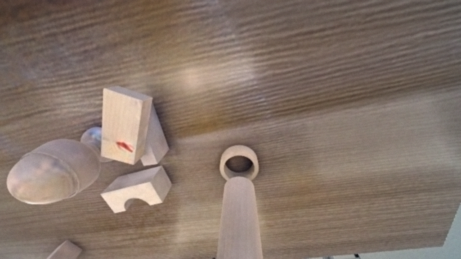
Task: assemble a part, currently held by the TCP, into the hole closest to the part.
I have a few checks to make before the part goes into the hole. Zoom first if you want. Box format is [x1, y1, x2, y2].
[180, 100, 330, 250]
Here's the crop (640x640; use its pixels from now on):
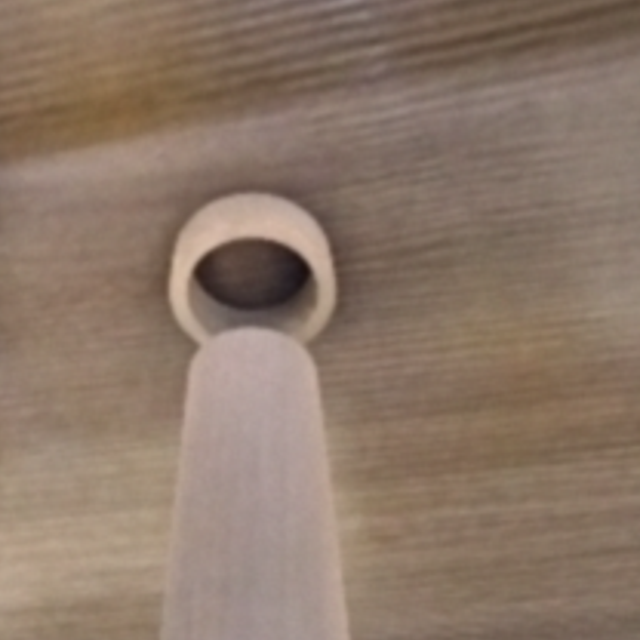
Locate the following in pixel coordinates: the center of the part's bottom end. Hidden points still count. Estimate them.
x=252, y=378
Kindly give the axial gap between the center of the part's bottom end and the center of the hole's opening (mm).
14.7 mm
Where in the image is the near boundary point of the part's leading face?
x=251, y=327
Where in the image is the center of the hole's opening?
x=252, y=294
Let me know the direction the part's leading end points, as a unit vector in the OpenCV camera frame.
[0.05, -0.40, 0.92]
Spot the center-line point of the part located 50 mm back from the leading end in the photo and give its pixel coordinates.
x=253, y=589
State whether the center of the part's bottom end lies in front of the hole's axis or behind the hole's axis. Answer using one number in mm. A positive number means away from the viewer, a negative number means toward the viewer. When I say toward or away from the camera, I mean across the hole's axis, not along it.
13.5
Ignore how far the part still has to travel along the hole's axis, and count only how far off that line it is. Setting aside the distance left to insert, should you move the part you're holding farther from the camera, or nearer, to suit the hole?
Nearer
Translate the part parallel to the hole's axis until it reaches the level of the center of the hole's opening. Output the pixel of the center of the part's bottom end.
x=252, y=337
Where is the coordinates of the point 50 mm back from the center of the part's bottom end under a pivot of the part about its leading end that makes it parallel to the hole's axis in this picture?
x=255, y=585
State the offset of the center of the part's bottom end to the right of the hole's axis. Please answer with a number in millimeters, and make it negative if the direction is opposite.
-0.2
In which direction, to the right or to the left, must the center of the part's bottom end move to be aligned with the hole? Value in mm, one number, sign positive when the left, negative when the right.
-0.2
